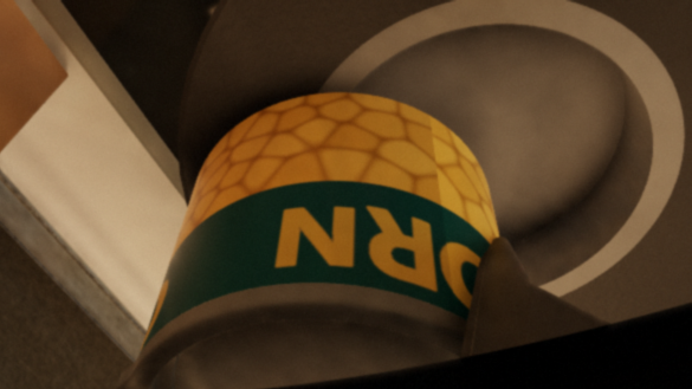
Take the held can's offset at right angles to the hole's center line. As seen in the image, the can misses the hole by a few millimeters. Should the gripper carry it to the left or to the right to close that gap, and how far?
To the right, 29 mm

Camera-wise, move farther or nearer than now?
Nearer

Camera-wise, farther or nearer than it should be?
Farther

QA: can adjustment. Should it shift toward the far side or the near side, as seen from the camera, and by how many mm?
Near side, 6 mm

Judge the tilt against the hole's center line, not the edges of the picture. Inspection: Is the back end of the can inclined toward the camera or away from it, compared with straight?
The back end is inclined 3° away from the camera.
